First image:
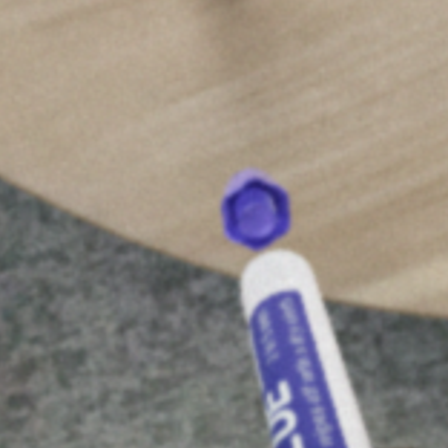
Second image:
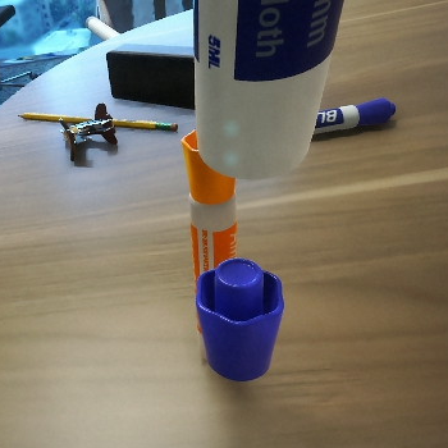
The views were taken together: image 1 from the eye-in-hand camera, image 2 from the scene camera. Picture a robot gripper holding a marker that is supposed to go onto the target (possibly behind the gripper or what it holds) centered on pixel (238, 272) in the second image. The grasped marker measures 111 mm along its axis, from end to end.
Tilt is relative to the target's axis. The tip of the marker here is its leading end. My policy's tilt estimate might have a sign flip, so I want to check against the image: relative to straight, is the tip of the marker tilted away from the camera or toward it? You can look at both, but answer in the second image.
The tip is tilted away from the camera.

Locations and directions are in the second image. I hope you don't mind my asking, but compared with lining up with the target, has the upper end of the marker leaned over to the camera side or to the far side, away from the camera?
Camera side

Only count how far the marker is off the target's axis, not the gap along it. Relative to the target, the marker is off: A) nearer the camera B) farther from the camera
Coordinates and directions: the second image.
A

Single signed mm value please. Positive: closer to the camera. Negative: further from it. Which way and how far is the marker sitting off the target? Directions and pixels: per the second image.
6

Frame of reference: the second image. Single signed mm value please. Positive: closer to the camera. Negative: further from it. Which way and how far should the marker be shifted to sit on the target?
-6

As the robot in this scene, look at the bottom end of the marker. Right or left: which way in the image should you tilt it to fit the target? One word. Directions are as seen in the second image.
right

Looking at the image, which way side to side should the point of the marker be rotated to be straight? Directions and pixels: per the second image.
Right

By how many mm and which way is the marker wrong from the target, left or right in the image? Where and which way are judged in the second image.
2 mm right

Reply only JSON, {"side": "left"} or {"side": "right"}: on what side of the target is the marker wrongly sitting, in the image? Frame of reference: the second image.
{"side": "right"}

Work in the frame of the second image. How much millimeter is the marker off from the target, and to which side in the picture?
2 mm to the right
